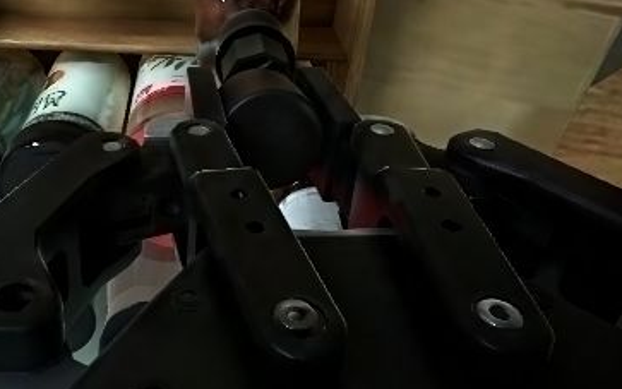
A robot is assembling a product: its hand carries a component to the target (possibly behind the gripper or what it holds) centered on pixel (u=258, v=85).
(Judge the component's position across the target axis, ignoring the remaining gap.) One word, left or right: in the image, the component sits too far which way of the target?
left
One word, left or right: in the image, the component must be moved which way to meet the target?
right
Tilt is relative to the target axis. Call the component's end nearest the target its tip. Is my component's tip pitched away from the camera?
Yes.
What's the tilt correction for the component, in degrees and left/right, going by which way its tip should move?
7° right
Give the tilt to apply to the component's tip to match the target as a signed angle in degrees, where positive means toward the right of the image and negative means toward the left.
+7°
